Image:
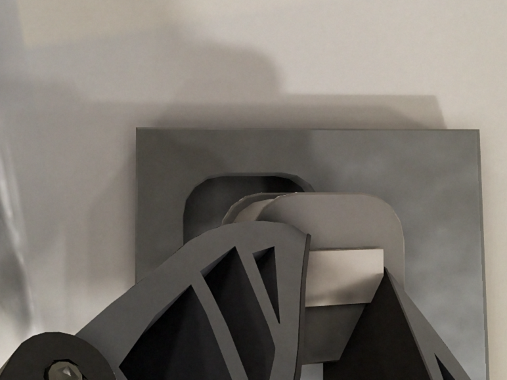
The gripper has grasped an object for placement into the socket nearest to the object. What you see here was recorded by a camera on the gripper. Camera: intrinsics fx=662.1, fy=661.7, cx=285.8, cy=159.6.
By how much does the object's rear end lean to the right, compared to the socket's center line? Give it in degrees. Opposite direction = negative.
11.4

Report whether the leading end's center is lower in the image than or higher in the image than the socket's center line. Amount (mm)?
3.3 mm lower

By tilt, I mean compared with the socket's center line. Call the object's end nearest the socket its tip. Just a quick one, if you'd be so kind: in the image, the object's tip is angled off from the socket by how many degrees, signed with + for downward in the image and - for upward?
-2.1°

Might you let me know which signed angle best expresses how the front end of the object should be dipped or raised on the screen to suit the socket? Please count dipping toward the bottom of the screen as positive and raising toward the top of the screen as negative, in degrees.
+2.1°

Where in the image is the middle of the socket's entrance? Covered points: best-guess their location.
(253, 242)

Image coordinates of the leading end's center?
(288, 264)

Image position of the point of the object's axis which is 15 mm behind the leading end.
(319, 273)

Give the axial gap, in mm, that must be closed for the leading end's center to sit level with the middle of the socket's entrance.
Hard to tell from nearly end-on: roughly 15 to 31 mm. A look from the side would help.

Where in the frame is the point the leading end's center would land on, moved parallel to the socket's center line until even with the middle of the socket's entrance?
(272, 257)

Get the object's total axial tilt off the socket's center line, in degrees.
11.6
